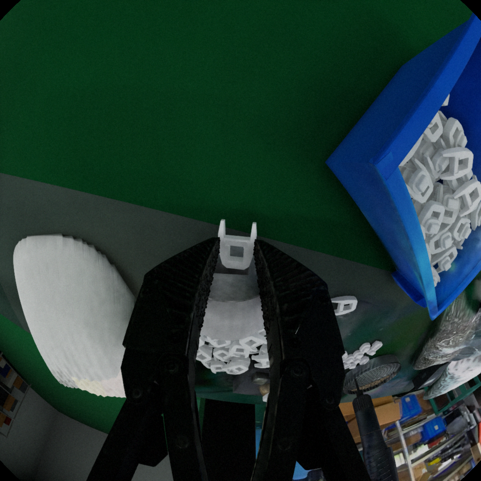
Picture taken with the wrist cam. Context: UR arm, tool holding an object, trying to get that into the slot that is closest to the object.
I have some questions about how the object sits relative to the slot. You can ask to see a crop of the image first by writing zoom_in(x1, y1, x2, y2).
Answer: zoom_in(170, 200, 280, 310)
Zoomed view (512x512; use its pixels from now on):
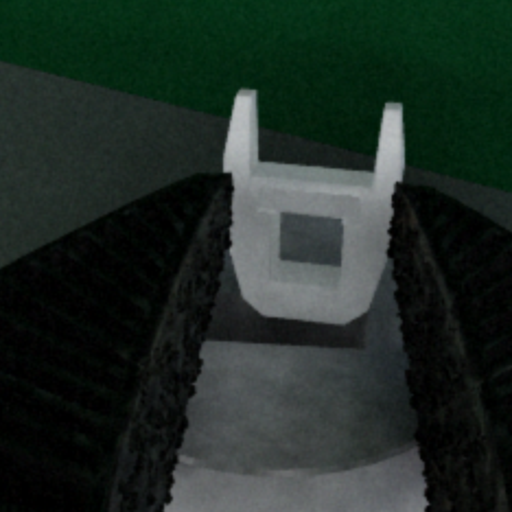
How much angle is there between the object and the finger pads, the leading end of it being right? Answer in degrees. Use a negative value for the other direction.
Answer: 1
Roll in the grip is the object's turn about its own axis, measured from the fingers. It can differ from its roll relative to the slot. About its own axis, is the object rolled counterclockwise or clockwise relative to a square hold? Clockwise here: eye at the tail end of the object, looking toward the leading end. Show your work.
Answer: Across its leading end, its midline runs from (254, 305) to (359, 316)
Square in the fingers, that would run from (253, 308) to (359, 313)
So it's rolled about 8° clockwise
Final answer: clockwise
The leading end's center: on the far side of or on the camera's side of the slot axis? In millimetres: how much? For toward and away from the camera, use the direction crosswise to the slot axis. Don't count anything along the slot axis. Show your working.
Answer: Leading end at (306, 311), slot at (272, 319)
Gap along the axis ≈ 2.0 mm
Pushed straight in, it lands at (305, 322)
Its miss has a component of 0.8 px towards the camera
Scale that way ≈ 4.29 px/mm
Offset = 0.8 / 4.29 = 0.2 mm
Final answer: camera's side, 0.2 mm
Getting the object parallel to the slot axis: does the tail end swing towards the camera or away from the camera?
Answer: towards
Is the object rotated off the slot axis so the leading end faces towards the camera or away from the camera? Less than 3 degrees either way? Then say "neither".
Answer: towards
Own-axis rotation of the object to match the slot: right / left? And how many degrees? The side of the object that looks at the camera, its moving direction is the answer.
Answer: right, 7 degrees
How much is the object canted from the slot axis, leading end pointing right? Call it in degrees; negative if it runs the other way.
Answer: 0
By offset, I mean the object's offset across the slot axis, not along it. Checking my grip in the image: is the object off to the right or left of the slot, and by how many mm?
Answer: Right, 4.5 mm
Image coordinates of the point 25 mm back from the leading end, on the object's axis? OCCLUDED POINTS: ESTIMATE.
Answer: (315, 138)
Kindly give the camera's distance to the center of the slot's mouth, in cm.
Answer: 14.5 cm
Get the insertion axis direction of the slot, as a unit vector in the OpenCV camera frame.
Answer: [-0.06, 0.87, 0.49]
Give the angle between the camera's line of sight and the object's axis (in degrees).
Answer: 61 degrees
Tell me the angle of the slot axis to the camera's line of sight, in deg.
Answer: 54 degrees
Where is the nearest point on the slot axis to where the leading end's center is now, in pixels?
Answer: (273, 308)
